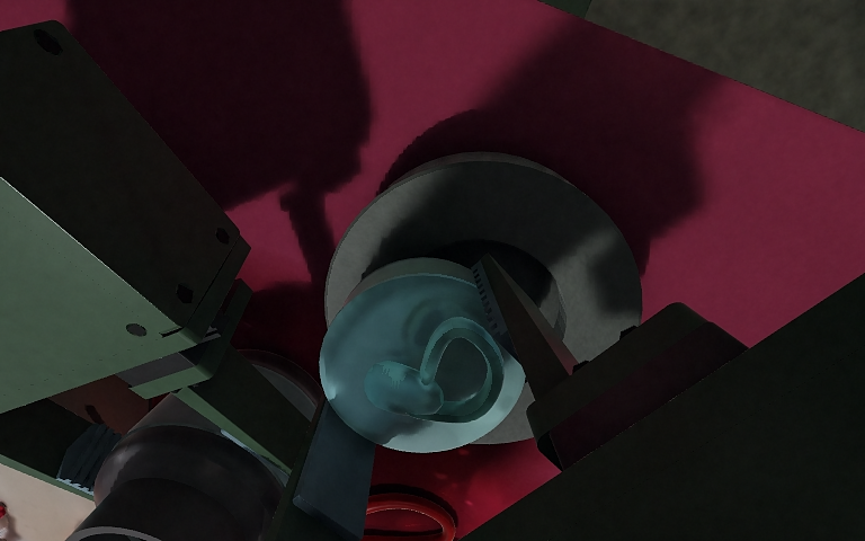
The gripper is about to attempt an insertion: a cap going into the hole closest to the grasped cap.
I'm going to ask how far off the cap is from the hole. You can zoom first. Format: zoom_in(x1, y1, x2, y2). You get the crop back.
zoom_in(240, 71, 710, 541)
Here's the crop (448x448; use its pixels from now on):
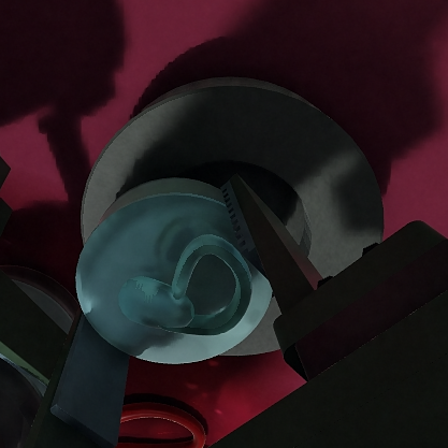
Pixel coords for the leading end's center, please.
(175, 254)
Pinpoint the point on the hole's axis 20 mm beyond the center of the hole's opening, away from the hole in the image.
(226, 267)
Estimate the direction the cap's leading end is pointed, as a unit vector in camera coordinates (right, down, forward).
[-0.02, -0.35, 0.94]
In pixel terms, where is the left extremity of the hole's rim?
(144, 229)
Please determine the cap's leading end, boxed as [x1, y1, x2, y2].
[93, 176, 256, 320]
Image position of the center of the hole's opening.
(226, 239)
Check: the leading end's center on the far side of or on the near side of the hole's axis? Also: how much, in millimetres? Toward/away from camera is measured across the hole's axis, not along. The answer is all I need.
5 mm to the far side
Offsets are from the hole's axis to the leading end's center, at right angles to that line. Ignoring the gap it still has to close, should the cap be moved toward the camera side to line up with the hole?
Yes
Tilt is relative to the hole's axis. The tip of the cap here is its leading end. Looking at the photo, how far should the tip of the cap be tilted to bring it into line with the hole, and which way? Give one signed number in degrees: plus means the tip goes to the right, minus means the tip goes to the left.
7°
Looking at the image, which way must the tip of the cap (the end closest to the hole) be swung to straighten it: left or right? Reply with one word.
right
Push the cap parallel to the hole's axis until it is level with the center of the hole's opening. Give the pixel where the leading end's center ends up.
(177, 245)
